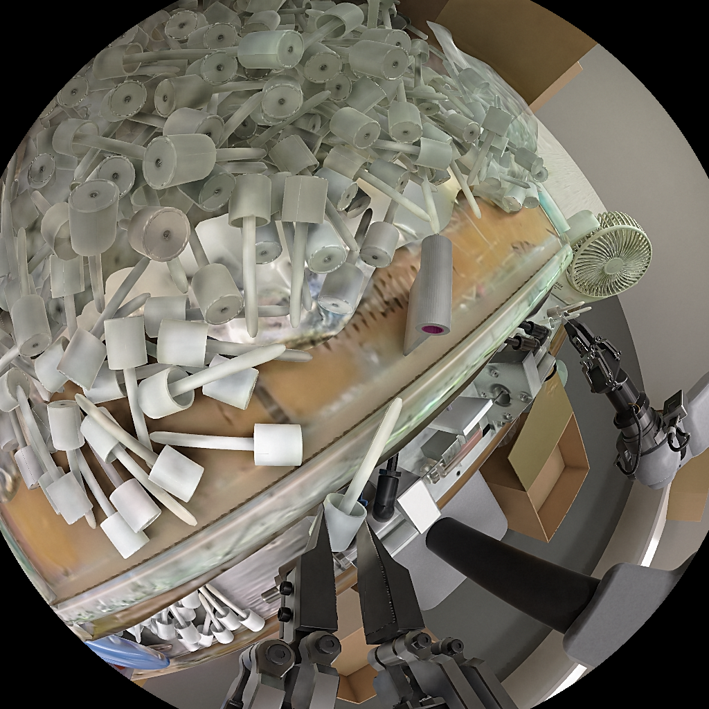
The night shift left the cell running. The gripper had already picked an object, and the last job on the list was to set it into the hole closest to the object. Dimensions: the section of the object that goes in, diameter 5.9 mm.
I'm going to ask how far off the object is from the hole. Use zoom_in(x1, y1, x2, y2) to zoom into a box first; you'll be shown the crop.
zoom_in(310, 290, 520, 500)
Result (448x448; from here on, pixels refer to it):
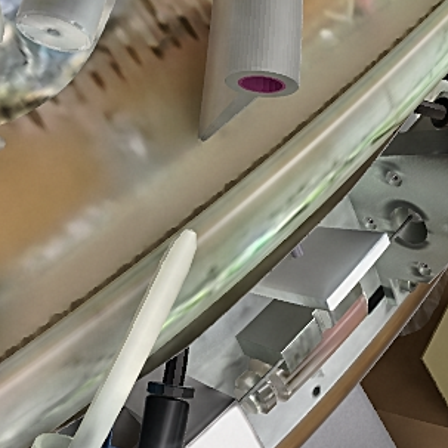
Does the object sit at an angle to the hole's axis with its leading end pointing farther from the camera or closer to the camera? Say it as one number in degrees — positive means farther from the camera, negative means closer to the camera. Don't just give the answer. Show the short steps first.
If it were straight, the object would be seen about 85° from end-on
It's seen about 90° from end-on
Its back end leans 90 - 85 = 5° farther from the camera, so its leading end points closer to the camera
Answer: -5
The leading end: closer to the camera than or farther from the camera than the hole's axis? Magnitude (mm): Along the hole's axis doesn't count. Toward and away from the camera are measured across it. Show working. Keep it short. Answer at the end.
Leading end at (191, 229), hole at (261, 84)
Gap along the axis ≈ 27.9 mm
Pushed straight in, it lands at (208, 93)
Its miss has a component of 14.1 px farther from the camera
Scale that way ≈ 1.7 px/mm
Offset = 14.1 / 1.7 = 8.3 mm
Answer: farther, 8.3 mm
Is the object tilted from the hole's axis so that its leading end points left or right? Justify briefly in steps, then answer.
Leading end at (191, 229)
30 mm back along its center line: (126, 365)
If it were straight, that would be at (167, 381)
The difference has a component of 43.9 px left
At about 5.12 px/mm, that's 43.9 / 5.12 = 8.6 mm
Its back end leans asin(8.6 / 30) = 17° that way, so its leading end points right
Answer: right
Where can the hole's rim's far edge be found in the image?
(260, 91)
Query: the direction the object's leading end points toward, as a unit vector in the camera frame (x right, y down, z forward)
[0.42, -0.91, 0.08]
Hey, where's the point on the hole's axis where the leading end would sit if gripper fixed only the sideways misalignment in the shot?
(246, 231)
